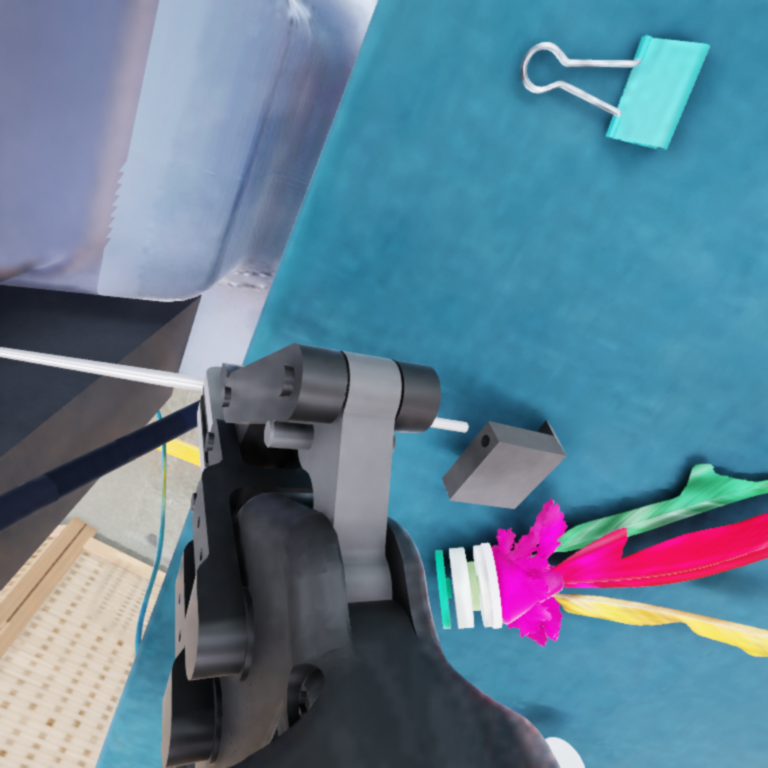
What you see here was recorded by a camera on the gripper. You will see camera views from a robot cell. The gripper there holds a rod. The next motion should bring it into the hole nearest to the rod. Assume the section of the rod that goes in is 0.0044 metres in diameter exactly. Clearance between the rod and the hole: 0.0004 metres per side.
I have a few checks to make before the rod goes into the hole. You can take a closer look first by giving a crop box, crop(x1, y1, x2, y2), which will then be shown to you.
crop(420, 390, 520, 490)
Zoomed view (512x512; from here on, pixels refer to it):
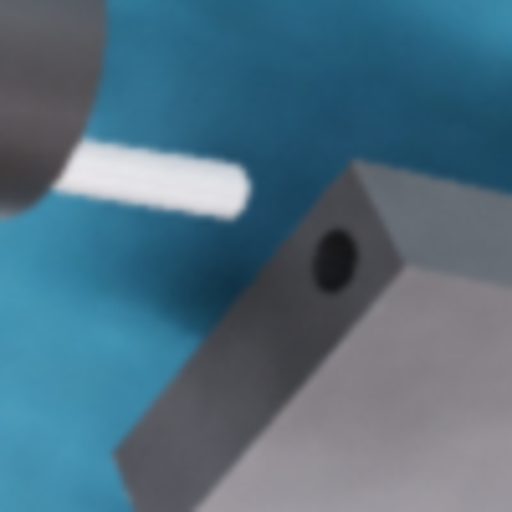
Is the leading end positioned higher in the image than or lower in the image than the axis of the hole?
higher
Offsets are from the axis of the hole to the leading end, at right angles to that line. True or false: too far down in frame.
False
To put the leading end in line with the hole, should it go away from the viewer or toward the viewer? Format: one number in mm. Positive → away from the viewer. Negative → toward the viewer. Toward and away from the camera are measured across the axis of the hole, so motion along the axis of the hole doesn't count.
-6.7
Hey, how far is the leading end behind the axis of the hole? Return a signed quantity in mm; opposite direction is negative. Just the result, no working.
6.7
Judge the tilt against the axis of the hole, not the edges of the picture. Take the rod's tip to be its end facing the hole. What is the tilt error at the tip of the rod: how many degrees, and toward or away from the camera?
4° toward the camera
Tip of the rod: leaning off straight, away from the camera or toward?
Toward
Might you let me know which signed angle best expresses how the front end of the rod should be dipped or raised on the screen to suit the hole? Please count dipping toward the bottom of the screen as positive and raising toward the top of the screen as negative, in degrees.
+2°
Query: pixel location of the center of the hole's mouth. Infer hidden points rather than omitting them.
(334, 260)
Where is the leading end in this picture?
(237, 192)
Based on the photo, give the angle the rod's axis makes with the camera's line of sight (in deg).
57°
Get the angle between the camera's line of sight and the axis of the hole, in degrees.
50°
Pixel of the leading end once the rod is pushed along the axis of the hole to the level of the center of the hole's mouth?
(292, 204)
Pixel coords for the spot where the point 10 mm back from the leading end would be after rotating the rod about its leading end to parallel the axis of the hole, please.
(139, 171)
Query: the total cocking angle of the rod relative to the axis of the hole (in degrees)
5°
